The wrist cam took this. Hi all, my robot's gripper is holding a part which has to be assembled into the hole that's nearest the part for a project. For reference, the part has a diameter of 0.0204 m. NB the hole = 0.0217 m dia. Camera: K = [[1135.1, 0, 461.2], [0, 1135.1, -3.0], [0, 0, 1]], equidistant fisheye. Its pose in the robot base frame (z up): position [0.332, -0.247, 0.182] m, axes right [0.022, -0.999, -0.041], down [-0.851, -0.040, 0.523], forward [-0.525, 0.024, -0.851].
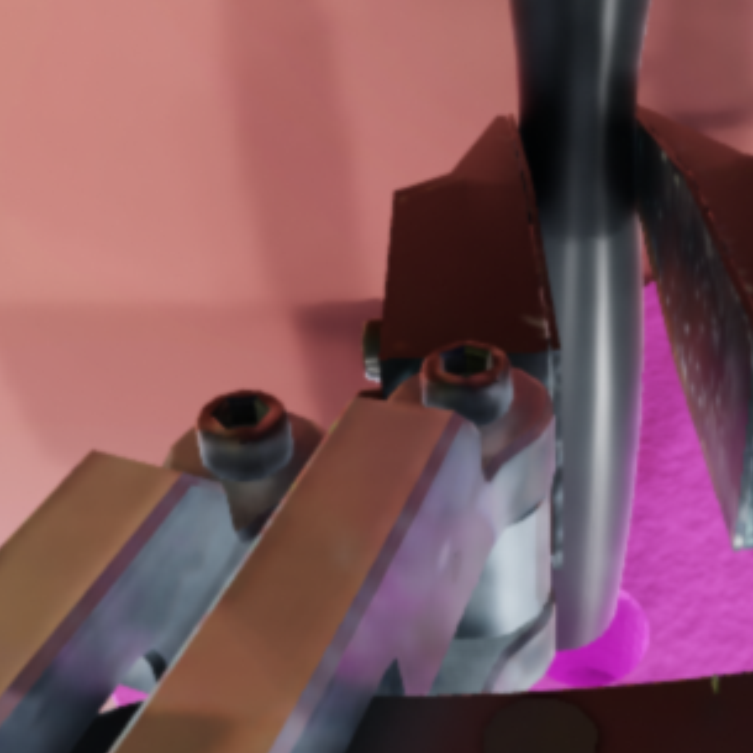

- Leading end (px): [559, 604]
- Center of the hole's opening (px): [587, 632]
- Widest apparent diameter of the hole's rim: 126 px
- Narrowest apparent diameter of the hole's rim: 107 px
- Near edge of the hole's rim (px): [584, 687]
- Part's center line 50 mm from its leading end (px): [566, 442]
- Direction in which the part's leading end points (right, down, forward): [0.05, 0.85, 0.52]
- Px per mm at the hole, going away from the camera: 4.9
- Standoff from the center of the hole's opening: 3.5 mm
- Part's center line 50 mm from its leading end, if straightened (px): [563, 442]
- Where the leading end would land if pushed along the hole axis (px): [559, 613]

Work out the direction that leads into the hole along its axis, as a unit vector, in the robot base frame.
[-1.00, -0.08, 0.00]

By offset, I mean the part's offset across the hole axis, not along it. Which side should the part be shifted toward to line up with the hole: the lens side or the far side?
the lens side

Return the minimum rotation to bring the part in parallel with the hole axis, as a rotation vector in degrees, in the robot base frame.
[0, 0, 0]

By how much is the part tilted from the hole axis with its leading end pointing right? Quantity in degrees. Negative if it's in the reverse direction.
0

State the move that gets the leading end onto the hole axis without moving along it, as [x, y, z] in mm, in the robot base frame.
[0.4, -4.7, 4.1]

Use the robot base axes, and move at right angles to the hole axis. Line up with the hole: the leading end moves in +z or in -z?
+z

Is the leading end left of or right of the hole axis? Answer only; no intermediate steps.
Left

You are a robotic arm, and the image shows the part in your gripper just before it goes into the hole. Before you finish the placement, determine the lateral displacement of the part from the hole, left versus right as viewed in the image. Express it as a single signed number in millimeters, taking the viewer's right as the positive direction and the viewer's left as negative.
-5.0 mm

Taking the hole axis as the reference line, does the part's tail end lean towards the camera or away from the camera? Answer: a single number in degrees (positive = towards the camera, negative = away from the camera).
0
